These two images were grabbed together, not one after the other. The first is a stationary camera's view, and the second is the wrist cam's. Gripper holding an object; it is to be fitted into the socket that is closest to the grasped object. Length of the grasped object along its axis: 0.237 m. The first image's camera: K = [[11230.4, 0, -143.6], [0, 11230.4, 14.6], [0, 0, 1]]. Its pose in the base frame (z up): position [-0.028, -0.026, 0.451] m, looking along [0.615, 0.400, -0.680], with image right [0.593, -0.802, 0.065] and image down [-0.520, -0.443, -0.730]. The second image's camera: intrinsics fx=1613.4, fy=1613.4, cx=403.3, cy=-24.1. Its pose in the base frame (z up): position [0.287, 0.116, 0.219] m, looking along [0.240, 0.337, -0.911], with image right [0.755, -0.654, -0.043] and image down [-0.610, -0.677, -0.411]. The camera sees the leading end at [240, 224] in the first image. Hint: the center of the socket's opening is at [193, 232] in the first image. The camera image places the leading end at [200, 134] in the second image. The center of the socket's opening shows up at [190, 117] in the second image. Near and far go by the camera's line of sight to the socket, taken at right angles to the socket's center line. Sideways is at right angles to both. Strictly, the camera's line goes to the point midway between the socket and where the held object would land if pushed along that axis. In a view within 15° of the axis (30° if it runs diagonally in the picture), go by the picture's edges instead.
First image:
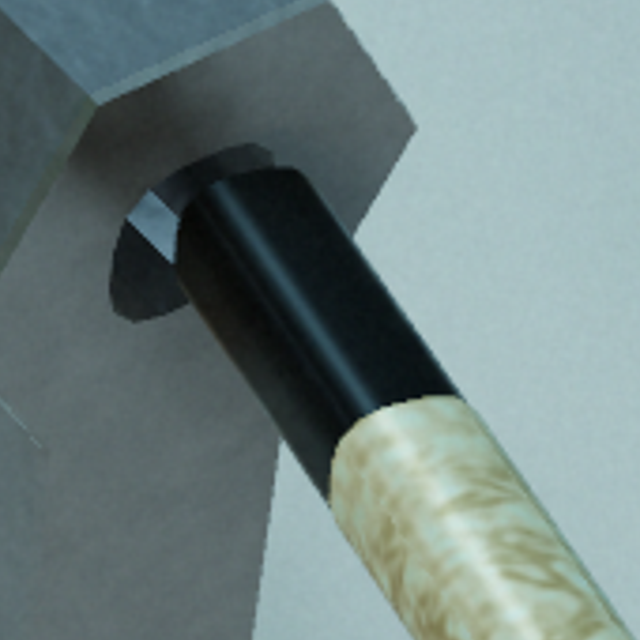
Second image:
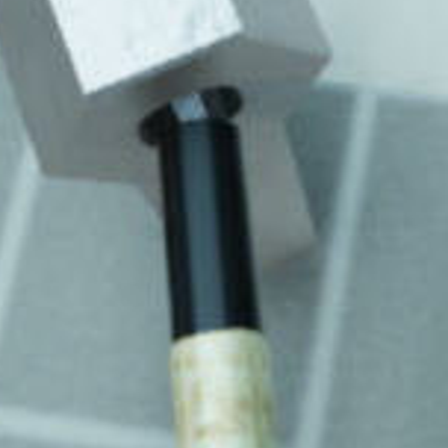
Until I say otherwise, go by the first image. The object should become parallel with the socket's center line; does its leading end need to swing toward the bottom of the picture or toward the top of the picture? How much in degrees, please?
Down, 8 degrees
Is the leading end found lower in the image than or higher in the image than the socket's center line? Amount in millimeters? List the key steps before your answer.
Leading end at [240, 224], socket at [193, 232]
Gap along the axis ≈ 2.9 mm
Pushed straight in, it lands at [202, 188]
Its miss has a component of 38.9 px toward the top of the picture
Scale that way ≈ 21.36 px/mm
Offset = 38.9 / 21.36 = 1.8 mm
Answer: Higher, 1.8 mm
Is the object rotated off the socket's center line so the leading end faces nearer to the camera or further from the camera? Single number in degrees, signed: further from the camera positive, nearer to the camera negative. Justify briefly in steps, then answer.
If it were straight, the object would be seen about 58° from end-on
It's seen about 44° from end-on
Its back end leans 58 - 44 = 14° nearer to the camera, so its leading end points further from the camera
Answer: 14
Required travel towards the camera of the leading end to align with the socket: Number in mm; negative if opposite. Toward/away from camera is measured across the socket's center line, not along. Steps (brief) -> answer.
The first image: leading end at [240, 224], socket at [193, 232]
The second image: leading end at [200, 134], socket at [190, 117]
Let g be the gap along the axis, d the offset away from the first image's camera, and s the offset downward in the first image
s ≈ -1.8 mm
In the first image it looks 1.3 mm out along the axis: 0.84 g + 0.54 d = 1.3
In the second image it looks 0.2 mm across the axis (right is positive): 0.6 d - 0.8 s = 0.2
Solving: g = 2.9 mm, d = -2.1 mm
Answer: -2.1
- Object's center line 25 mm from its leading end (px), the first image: [458, 544]
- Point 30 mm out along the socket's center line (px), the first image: [591, 623]
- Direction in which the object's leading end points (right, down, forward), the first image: [-0.37, -0.56, 0.74]
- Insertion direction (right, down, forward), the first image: [-0.59, -0.58, 0.57]
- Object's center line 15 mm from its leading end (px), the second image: [215, 300]
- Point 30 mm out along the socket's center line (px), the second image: [318, 439]
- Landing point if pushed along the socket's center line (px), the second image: [188, 105]
